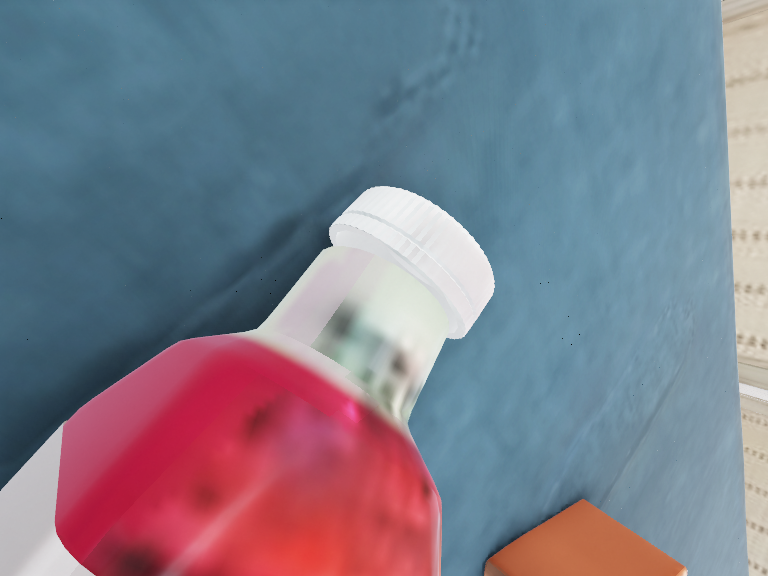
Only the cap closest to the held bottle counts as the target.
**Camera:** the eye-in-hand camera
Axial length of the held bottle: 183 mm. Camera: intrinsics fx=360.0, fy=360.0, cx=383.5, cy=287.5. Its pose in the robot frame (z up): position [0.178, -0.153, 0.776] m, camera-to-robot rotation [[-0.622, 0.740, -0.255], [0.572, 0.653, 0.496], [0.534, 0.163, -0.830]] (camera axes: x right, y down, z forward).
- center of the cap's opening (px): (394, 284)
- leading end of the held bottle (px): (381, 297)
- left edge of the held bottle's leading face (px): (318, 255)
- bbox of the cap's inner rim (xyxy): [336, 230, 456, 333]
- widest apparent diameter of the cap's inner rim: 153 px
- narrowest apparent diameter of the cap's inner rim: 44 px
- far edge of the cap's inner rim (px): (382, 298)
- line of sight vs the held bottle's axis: 67°
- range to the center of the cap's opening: 8.4 cm
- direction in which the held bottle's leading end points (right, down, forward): [0.49, -0.77, 0.41]
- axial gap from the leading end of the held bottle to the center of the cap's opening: 4.7 mm
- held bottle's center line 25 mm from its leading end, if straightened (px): (305, 388)
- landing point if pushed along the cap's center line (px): (394, 281)
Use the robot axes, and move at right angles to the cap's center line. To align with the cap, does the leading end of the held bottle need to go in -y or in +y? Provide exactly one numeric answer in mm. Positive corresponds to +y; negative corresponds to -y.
1.4
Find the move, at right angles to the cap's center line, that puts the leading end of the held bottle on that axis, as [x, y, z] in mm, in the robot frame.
[0.0, 1.4, -1.7]
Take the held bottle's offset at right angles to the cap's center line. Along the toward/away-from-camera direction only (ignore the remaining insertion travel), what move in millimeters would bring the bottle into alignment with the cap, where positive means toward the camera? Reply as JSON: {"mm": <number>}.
{"mm": -2.2}
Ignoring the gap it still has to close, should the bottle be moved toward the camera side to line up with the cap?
No
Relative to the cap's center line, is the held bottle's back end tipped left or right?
right
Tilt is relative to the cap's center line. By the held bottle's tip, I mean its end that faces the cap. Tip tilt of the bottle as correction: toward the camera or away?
As correction, the tip should be tilted 9° toward the camera.
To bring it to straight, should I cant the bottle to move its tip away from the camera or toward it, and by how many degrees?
Tip toward the camera, 9°
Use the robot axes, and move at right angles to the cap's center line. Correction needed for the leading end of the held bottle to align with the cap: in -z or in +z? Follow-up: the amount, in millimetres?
-z, 1.7 mm
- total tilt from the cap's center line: 12°
